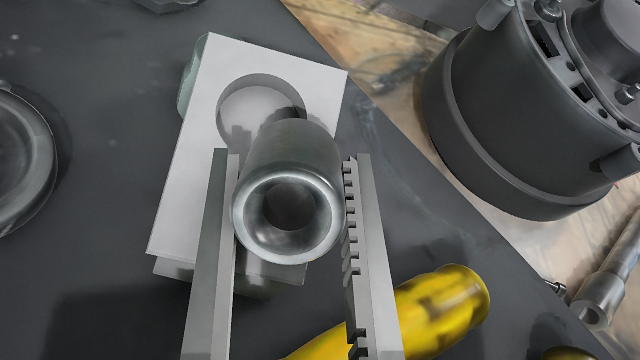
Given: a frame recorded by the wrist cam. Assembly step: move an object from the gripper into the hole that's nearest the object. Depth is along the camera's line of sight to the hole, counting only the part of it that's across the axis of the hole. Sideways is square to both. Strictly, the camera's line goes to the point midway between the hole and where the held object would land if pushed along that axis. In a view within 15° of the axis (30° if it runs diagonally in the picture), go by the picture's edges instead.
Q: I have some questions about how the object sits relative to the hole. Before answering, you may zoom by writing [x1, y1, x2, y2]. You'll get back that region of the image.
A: [190, 0, 550, 360]
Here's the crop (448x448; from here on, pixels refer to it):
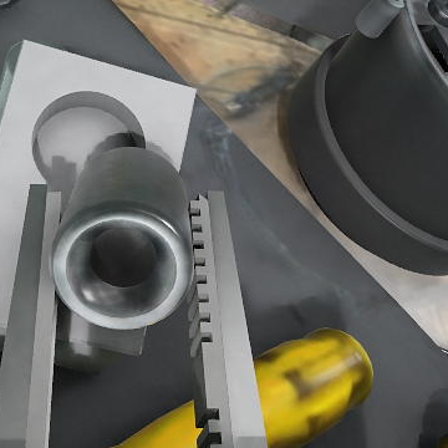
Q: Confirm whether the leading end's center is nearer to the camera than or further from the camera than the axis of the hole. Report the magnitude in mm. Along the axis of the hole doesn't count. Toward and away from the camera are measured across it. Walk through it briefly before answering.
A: Leading end at (130, 201), hole at (89, 144)
Gap along the axis ≈ 9.7 mm
Pushed straight in, it lands at (124, 210)
Its miss has a component of 45.5 px nearer to the camera
Scale that way ≈ 3.79 px/mm
Offset = 45.5 / 3.79 = 12.0 mm
=> 12.0 mm nearer
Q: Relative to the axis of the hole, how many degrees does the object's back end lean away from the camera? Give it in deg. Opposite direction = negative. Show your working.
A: Leading end at (130, 201)
30 mm back along its center line: (122, 259)
If it were straight, that would be at (153, 167)
The difference has a component of 88.8 px nearer to the camera
At about 5.11 px/mm, that's 88.8 / 5.11 = 17.4 mm
Its back end leans asin(17.4 / 30) = 35° that way, so its leading end points further from the camera
=> -35
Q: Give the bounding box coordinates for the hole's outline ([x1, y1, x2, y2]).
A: [31, 91, 145, 200]
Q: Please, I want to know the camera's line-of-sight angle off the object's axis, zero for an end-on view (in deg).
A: 21
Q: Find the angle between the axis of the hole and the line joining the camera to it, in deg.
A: 18
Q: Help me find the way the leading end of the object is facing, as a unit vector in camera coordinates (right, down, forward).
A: [0.00, -0.40, 0.92]
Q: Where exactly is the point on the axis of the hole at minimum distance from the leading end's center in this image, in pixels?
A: (93, 132)
